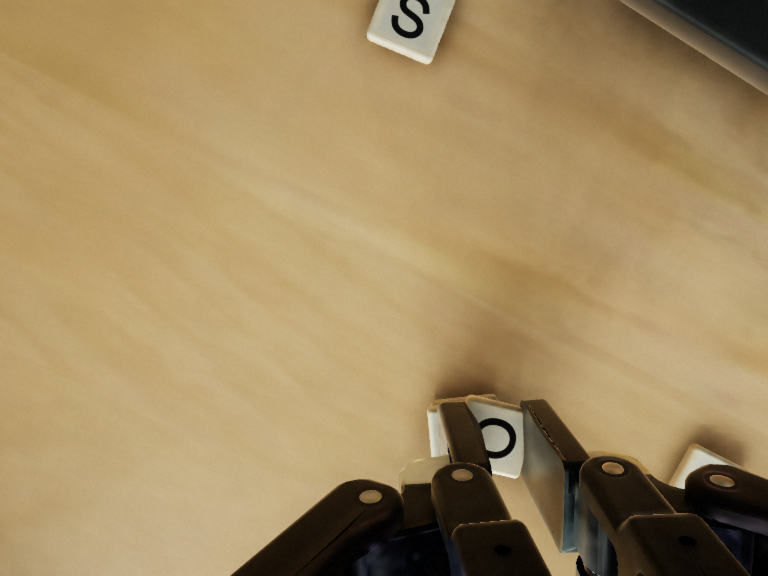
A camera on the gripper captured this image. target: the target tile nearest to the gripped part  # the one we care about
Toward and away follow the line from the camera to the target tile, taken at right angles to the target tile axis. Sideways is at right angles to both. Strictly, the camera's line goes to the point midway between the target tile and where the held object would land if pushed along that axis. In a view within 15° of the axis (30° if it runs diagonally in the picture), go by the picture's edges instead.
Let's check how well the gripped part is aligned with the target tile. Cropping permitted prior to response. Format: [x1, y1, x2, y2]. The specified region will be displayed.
[380, 310, 590, 520]
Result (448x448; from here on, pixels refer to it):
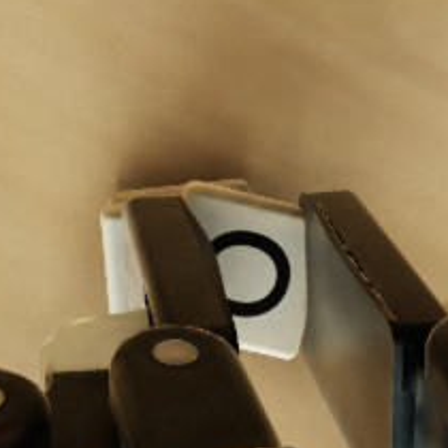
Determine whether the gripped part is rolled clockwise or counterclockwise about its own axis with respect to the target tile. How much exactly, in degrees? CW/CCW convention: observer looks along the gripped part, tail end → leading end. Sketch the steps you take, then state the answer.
Across its leading end, its midline runs from (218, 335) to (256, 193)
Matched to the target tile, that would run from (243, 336) to (230, 191)
So it's rolled about 20° clockwise
=> Clockwise, 20 degrees
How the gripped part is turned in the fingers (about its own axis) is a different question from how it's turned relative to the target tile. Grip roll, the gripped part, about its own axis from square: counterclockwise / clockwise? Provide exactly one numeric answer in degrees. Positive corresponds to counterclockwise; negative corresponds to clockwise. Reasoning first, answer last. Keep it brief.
Across its leading end, its midline runs from (218, 335) to (256, 193)
Square in the fingers, that would run from (238, 337) to (235, 191)
So it's rolled about 16° clockwise
=> -16
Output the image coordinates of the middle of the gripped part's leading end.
(237, 264)
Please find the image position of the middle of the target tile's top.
(181, 276)
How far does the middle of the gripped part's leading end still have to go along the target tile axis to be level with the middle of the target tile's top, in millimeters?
1.9 mm
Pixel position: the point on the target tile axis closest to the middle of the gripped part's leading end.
(184, 281)
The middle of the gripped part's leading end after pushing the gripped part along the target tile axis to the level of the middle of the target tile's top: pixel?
(233, 259)
